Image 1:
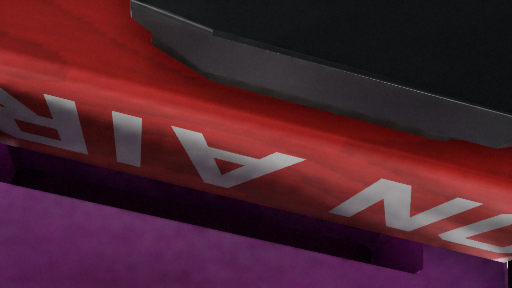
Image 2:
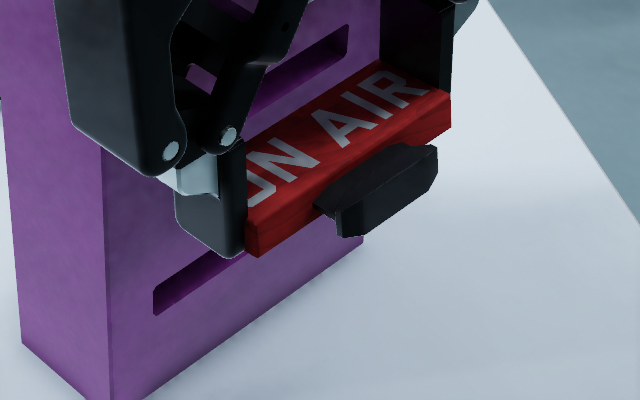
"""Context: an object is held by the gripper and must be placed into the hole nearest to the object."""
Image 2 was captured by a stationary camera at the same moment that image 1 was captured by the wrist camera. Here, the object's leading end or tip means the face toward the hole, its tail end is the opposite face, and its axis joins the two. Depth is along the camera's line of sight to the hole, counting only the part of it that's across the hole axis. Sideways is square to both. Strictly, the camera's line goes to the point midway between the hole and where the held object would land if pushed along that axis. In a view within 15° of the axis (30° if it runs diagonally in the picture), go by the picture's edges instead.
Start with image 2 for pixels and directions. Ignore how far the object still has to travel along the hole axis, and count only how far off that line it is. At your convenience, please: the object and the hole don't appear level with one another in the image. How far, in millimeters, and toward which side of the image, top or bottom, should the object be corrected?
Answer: Toward the top, 2.9 mm
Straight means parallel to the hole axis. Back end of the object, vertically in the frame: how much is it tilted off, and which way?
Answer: 6°, up
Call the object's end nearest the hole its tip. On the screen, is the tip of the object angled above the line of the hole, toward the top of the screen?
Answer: No
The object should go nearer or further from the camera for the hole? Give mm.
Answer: Further, 4.6 mm.
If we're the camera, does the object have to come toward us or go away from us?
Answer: away from us
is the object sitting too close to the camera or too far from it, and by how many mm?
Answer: too close to the camera, 4.6 mm
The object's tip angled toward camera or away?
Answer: away
